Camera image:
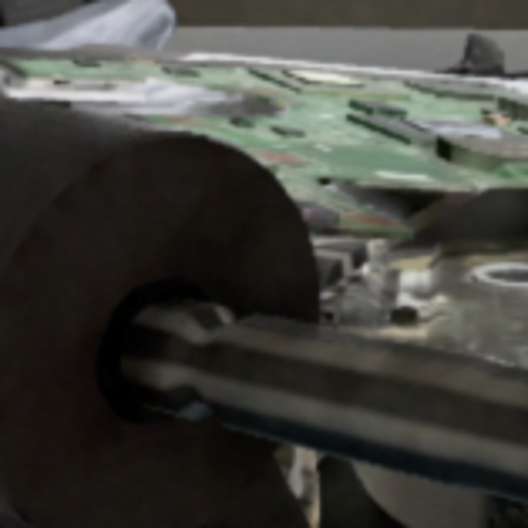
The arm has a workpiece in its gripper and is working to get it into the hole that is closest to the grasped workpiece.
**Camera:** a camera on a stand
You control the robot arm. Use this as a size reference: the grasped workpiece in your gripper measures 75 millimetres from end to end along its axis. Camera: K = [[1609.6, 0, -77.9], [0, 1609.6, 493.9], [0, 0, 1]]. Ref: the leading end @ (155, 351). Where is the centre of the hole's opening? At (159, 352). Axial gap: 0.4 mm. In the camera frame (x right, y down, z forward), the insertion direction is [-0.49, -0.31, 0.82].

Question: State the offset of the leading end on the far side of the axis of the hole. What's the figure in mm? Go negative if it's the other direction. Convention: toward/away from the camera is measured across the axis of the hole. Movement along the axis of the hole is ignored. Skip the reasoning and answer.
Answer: -0.7
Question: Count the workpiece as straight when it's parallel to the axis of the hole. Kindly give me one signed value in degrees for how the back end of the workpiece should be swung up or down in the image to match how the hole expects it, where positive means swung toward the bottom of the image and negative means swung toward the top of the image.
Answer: +6°
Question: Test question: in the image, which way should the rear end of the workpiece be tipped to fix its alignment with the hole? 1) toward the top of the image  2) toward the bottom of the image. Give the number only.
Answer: 2
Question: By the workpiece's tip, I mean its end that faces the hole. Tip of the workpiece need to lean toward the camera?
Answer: No
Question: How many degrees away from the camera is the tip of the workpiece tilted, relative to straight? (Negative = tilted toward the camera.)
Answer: -2°
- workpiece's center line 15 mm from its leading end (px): (316, 387)
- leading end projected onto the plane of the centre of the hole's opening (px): (151, 350)
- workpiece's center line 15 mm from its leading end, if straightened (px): (303, 408)
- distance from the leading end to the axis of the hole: 0.7 mm
